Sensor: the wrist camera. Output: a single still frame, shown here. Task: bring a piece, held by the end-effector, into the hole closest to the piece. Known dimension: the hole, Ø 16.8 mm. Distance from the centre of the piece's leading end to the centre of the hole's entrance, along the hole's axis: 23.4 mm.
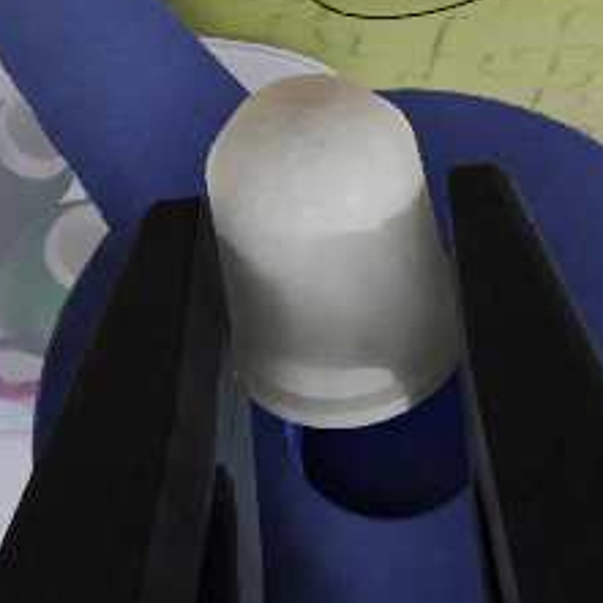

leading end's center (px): [346, 326]
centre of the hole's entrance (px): [389, 415]
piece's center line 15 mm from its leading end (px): [308, 159]
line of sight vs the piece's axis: 39 deg
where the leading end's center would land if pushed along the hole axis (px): [369, 420]
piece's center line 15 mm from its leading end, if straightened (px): [322, 235]

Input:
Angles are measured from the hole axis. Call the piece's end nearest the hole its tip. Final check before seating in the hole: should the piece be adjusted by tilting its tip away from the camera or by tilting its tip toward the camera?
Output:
It should be adjusted by tilting its tip 19° away from the camera.

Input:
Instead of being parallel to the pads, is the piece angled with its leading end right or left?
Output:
right
